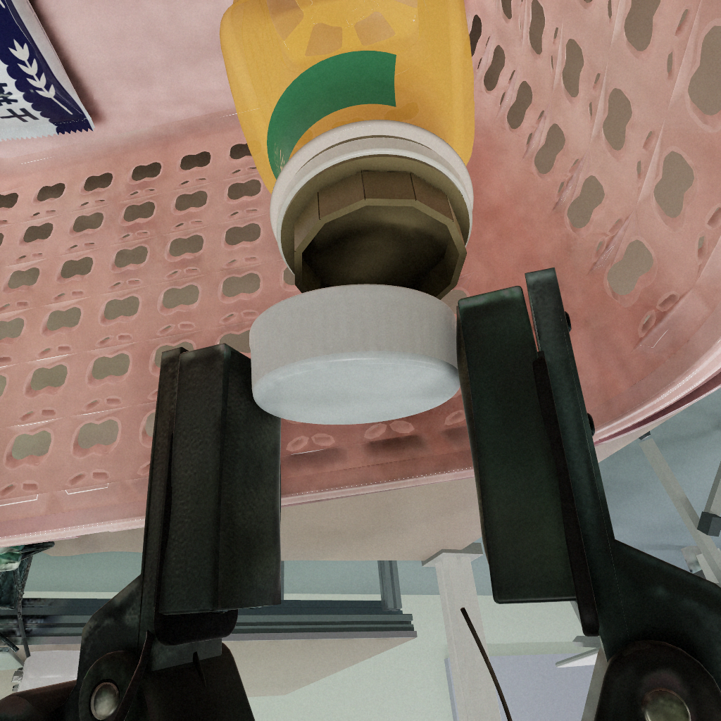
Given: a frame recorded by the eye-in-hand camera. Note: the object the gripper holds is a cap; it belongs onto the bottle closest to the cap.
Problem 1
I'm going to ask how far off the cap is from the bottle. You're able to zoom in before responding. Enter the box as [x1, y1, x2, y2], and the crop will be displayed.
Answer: [190, 60, 580, 450]
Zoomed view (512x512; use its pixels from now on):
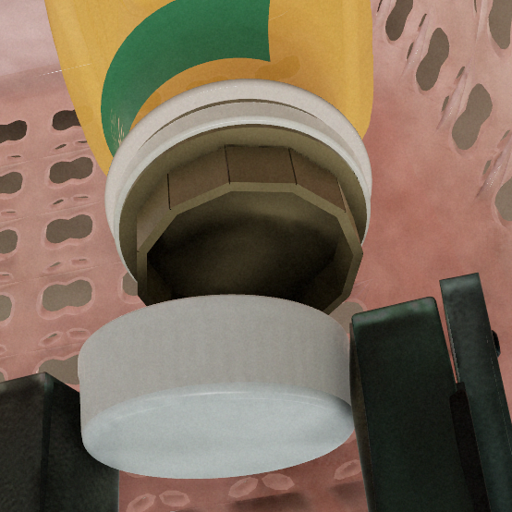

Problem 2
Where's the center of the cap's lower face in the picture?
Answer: (214, 360)

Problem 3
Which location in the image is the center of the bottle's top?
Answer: (248, 274)

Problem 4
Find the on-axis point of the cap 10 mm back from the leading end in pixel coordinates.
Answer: (219, 425)

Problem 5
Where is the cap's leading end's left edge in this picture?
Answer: (82, 372)

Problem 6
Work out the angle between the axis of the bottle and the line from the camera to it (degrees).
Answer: 45°

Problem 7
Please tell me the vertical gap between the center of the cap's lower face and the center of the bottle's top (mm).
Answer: 10 mm

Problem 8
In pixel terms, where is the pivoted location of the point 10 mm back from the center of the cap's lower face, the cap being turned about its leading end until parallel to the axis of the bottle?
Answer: (219, 417)

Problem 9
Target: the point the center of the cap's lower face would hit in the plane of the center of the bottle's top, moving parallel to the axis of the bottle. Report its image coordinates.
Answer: (209, 309)

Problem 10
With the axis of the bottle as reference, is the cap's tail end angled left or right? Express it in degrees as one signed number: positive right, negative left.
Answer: -2

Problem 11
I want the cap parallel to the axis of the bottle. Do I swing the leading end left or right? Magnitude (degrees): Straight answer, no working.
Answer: left, 2°

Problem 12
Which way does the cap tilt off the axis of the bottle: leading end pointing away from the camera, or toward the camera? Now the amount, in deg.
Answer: toward, 14°

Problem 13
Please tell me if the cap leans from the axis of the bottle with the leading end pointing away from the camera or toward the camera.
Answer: toward

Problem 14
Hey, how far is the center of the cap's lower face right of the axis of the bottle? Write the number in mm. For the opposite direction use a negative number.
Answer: -6

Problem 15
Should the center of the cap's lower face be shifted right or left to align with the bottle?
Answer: right

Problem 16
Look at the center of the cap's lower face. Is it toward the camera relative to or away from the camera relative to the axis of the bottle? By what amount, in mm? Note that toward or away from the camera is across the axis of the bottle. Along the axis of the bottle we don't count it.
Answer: away, 6 mm

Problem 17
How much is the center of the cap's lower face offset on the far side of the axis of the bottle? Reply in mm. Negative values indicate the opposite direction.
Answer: 6
